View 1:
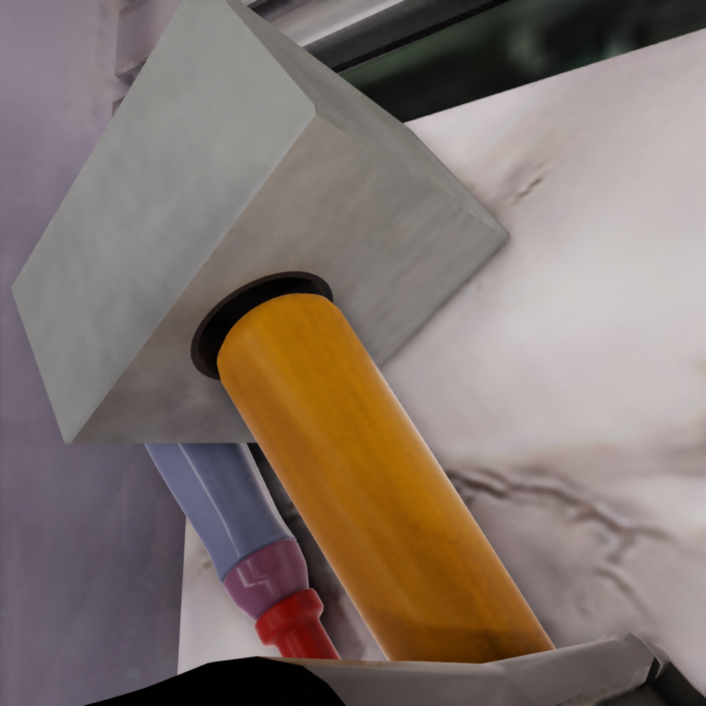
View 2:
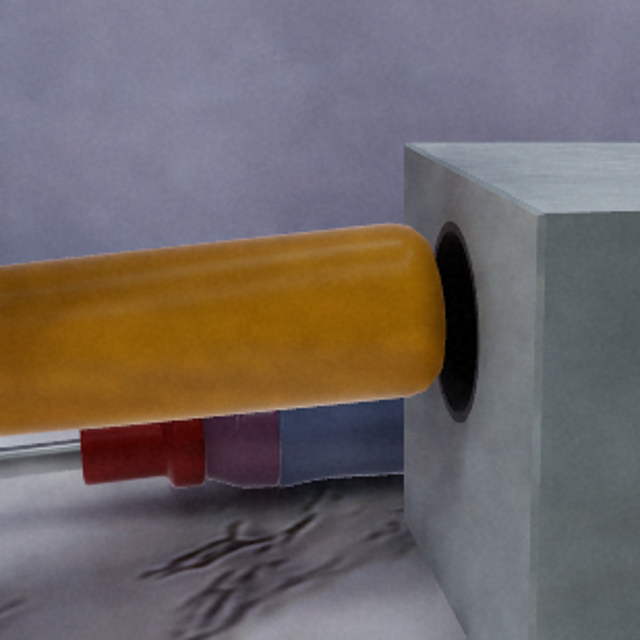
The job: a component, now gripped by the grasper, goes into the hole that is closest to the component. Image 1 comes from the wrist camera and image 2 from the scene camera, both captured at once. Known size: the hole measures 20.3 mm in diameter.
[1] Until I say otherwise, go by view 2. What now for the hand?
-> Tilt the component's back end 3 degrees up in the image and 2 degrees towards the camera, pivoting on its leading end. Shift the component 1.8 mm down in the image and 3.0 mm away from the camera. Then guide it straight in.
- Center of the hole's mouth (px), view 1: (265, 329)
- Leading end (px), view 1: (270, 328)
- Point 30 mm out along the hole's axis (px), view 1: (370, 504)
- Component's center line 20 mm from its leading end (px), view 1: (343, 446)
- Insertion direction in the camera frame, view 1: [-0.49, -0.73, 0.47]
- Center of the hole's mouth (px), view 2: (453, 321)
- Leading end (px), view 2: (435, 306)
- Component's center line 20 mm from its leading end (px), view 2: (240, 326)
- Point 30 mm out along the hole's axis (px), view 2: (161, 339)
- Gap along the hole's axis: 2.6 mm
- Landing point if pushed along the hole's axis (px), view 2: (458, 304)
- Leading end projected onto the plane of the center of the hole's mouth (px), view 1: (262, 315)

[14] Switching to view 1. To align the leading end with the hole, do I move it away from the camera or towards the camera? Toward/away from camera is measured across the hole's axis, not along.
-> Away
